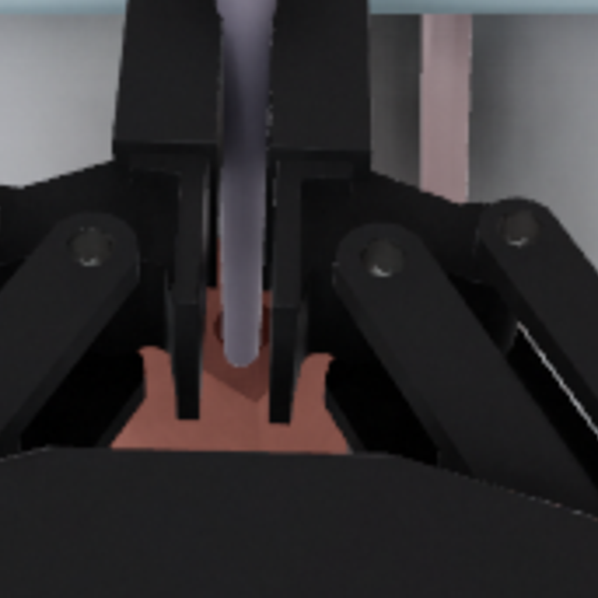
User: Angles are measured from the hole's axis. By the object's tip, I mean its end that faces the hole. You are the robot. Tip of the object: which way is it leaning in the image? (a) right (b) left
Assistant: b
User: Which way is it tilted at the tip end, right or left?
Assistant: left
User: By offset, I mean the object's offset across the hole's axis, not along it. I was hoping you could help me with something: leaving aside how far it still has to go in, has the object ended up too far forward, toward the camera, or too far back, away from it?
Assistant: forward
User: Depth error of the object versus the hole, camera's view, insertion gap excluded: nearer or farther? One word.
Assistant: nearer
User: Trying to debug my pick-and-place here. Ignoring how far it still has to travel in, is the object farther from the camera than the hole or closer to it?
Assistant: Closer
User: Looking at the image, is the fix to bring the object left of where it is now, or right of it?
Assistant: The fix is to bring it right.
